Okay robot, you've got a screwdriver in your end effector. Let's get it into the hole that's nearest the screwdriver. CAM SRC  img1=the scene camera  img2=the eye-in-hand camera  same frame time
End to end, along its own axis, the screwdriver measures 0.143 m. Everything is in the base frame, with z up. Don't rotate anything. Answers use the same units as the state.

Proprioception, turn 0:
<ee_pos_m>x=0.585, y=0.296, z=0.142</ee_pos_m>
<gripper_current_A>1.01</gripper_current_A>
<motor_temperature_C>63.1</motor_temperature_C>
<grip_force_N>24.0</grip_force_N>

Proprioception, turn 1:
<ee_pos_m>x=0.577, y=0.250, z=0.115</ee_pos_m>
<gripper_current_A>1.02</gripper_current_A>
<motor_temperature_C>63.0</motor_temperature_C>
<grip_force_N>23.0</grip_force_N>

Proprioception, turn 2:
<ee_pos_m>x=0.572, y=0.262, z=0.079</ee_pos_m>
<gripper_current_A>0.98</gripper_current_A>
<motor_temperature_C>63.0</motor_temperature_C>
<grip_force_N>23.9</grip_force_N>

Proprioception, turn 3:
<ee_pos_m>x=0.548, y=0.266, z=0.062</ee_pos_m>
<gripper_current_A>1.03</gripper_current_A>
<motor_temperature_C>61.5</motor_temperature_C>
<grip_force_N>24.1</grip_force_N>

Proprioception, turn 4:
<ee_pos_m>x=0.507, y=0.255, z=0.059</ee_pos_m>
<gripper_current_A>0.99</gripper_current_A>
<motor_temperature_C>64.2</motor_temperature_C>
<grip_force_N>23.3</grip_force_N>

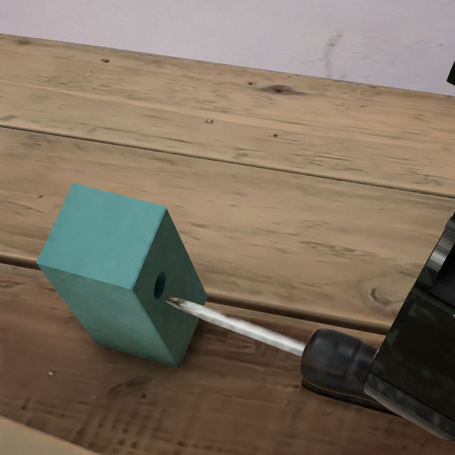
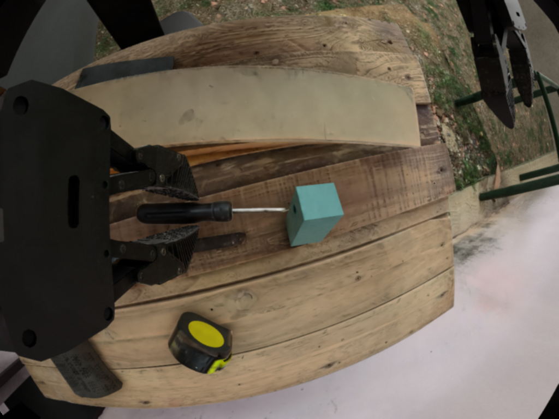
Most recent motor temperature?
64.2 C
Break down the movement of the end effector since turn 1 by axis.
x=-0.070, y=0.005, z=-0.056
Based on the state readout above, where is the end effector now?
x=0.507, y=0.255, z=0.059
